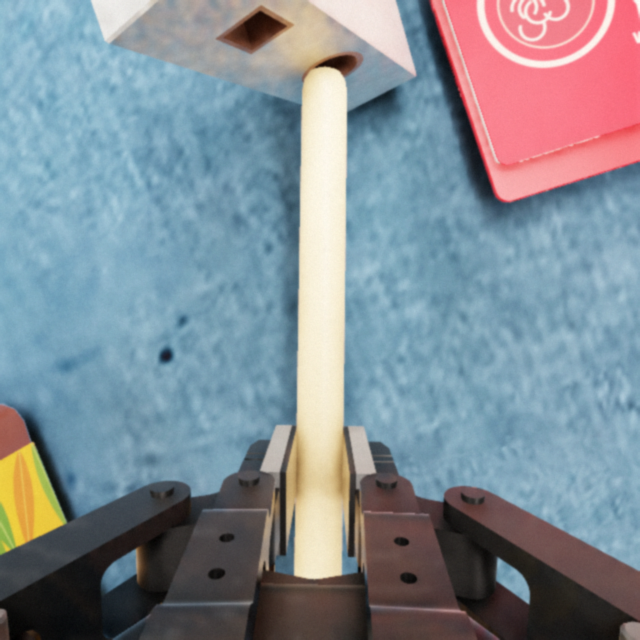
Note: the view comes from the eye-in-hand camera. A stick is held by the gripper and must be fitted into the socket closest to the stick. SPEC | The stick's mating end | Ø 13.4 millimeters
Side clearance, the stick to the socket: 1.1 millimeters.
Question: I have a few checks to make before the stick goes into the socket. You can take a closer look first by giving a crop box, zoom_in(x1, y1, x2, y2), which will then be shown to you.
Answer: zoom_in(200, 30, 430, 260)
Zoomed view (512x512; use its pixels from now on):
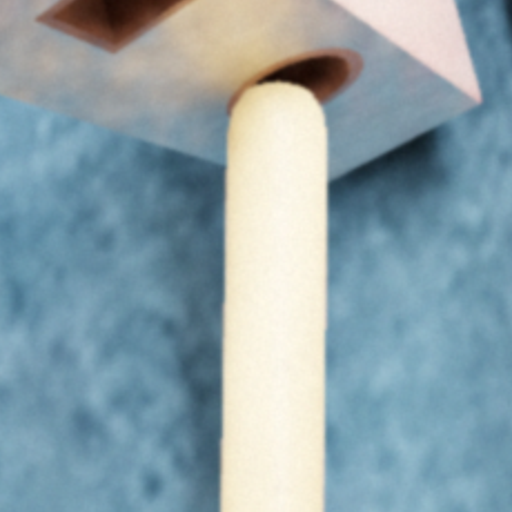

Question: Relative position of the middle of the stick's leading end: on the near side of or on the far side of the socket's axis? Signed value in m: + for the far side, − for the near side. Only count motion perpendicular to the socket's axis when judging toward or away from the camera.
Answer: -0.0042

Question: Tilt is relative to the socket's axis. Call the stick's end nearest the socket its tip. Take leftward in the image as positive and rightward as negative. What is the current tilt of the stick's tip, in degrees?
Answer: -18°

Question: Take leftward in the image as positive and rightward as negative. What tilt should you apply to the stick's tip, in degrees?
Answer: 18°

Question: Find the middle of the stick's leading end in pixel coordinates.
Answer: (277, 88)

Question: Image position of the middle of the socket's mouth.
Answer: (295, 88)

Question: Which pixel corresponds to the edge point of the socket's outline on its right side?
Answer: (350, 66)

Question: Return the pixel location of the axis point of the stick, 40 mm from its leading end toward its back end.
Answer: (274, 399)

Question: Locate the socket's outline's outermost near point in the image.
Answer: (288, 64)

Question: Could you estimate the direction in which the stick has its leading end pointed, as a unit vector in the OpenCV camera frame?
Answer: [0.01, -0.99, -0.11]

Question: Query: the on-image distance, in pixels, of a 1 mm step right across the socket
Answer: 7.6

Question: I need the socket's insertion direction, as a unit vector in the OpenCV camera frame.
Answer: [-0.30, -0.95, -0.09]

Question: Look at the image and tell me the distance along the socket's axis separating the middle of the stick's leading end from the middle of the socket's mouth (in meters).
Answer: 0.0008 m

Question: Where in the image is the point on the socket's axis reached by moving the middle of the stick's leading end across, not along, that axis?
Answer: (296, 94)

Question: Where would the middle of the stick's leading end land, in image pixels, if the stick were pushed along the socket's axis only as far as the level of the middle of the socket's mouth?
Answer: (276, 82)
